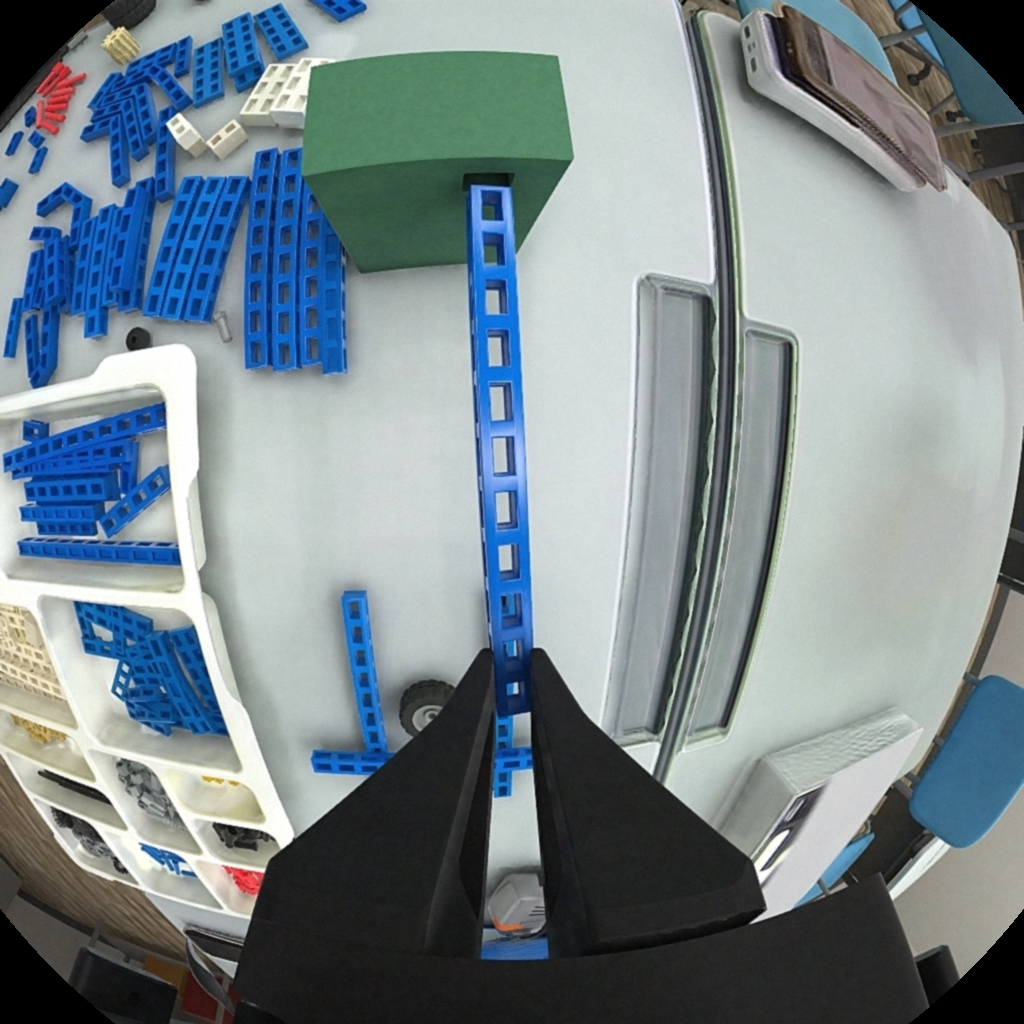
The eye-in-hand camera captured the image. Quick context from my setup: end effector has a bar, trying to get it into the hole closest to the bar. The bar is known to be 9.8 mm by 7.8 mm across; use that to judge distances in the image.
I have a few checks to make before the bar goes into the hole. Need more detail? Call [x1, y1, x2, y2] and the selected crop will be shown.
[380, 160, 560, 340]
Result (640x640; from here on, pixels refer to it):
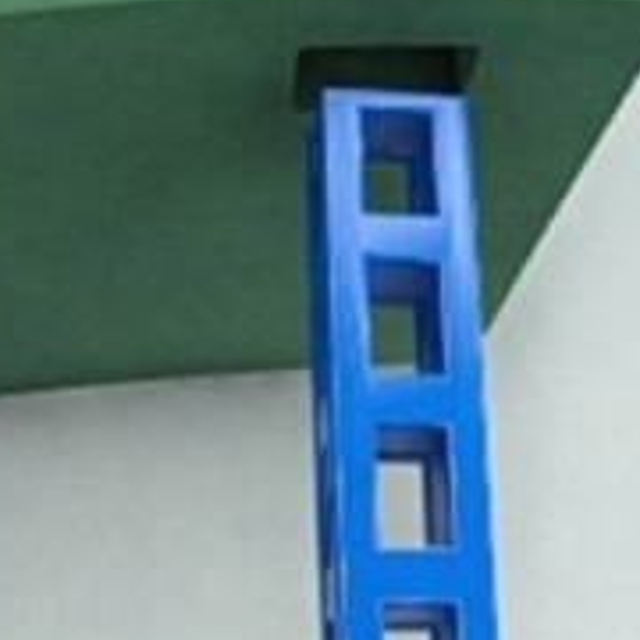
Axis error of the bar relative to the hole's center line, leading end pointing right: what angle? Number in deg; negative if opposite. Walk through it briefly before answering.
Leading end at (384, 117)
30 mm back along its center line: (402, 517)
If it were straight, that would be at (415, 526)
The difference has a component of 12.3 px left
At about 15.85 px/mm, that's 12.3 / 15.85 = 0.8 mm
Its back end leans asin(0.8 / 30) = 2° that way, so its leading end points right
Answer: +2
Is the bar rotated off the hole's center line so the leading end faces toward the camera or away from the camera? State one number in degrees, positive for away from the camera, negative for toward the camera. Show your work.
Leading end at (384, 117)
30 mm back along its center line: (402, 517)
If it were straight, that would be at (415, 526)
The difference has a component of 8.0 px toward the camera
At about 3.11 px/mm, that's 8.0 / 3.11 = 2.6 mm
Its back end leans asin(2.6 / 30) = 5° that way, so its leading end points away from the camera
Answer: +5
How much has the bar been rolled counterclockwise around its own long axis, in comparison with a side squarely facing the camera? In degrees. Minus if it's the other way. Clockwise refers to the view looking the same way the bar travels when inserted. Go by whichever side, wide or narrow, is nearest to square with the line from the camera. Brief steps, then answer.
Across its leading end, its midline runs from (311, 113) to (456, 121)
Square to the camera, that would run from (310, 121) to (458, 114)
So it's rolled about 12° clockwise
Answer: -12
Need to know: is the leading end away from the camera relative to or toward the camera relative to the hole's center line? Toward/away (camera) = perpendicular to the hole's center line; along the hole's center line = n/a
toward
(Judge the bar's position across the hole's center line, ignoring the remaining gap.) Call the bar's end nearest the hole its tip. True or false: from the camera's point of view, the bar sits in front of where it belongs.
True
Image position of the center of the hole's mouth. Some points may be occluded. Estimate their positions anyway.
(382, 78)
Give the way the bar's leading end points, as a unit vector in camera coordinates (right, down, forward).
[-0.05, -0.98, -0.17]
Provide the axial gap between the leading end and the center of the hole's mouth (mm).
3.9 mm
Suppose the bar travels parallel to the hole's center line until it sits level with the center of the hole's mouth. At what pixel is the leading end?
(380, 70)
